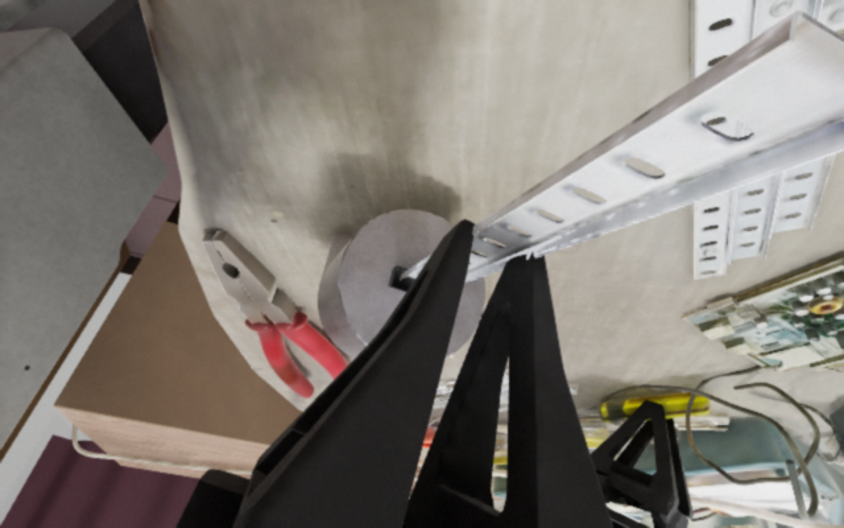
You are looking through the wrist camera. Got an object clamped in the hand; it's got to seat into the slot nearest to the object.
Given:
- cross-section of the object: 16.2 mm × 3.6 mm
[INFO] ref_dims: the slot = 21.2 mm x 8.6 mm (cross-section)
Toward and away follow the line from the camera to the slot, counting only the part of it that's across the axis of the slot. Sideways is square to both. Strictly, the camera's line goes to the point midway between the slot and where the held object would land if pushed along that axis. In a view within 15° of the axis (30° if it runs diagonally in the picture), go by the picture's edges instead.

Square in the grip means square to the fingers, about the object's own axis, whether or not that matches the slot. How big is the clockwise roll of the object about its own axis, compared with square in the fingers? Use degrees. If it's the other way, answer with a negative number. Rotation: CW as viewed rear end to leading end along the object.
-3

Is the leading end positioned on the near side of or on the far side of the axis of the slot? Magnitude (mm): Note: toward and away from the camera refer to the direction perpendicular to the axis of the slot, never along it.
Far side, 0.2 mm

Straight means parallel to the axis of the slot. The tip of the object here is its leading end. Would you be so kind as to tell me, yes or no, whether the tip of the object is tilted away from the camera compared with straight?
Yes

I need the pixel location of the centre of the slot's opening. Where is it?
(416, 284)

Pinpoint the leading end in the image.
(417, 283)

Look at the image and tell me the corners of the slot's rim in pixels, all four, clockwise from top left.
(396, 266), (441, 282), (436, 301), (391, 286)

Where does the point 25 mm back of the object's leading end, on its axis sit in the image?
(434, 275)

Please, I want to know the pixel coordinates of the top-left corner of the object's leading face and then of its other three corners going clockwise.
(401, 272), (436, 286), (433, 294), (399, 280)

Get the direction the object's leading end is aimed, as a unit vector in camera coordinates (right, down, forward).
[-0.26, 0.16, 0.95]

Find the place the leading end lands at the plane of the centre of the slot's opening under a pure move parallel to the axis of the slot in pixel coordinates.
(417, 283)
